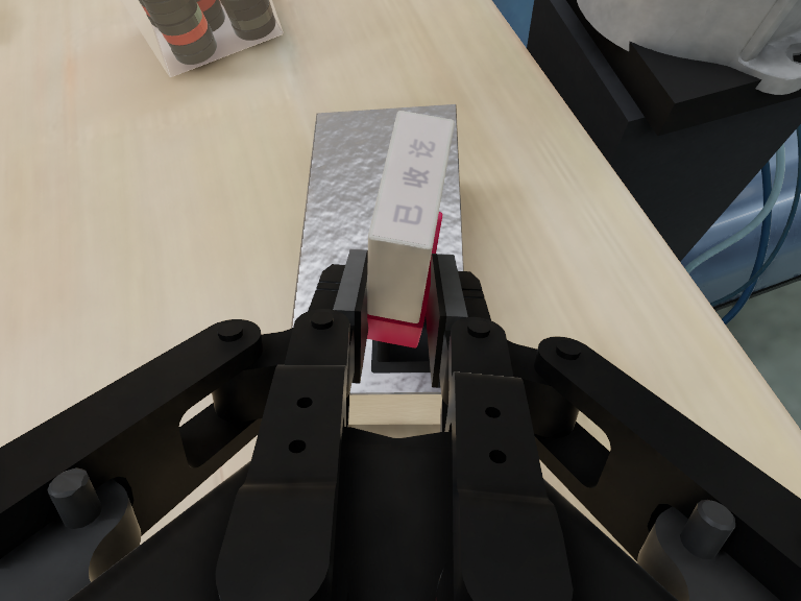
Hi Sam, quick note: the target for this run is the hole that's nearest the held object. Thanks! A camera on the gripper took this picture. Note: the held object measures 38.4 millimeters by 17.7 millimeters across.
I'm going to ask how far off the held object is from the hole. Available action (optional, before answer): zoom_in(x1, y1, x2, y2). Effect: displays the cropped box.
zoom_in(180, 50, 520, 390)
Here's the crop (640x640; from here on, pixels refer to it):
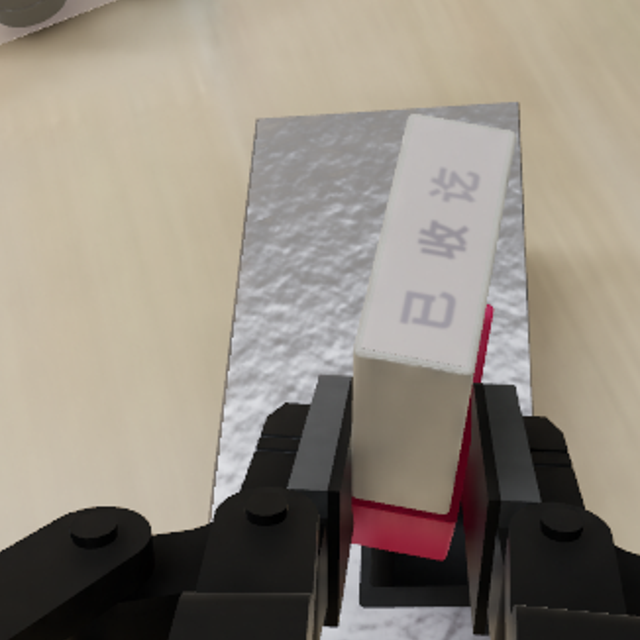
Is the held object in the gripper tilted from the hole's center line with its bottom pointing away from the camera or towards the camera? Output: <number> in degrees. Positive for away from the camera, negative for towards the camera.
+6
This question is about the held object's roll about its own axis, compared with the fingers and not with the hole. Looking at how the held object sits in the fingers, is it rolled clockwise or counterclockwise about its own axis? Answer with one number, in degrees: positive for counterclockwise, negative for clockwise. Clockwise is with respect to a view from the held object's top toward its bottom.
-8
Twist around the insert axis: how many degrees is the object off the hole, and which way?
10°, clockwise
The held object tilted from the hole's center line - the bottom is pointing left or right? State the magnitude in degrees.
7° left
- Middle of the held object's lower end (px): (415, 450)
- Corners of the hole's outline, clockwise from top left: (376, 401), (469, 398), (472, 585), (369, 587)
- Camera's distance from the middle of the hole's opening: 17.7 cm
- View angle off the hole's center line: 24°
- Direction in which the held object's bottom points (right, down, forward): [-0.04, 0.35, 0.94]
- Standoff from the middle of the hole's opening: 17 mm
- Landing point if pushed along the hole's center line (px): (423, 488)
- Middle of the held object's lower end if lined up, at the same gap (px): (413, 451)
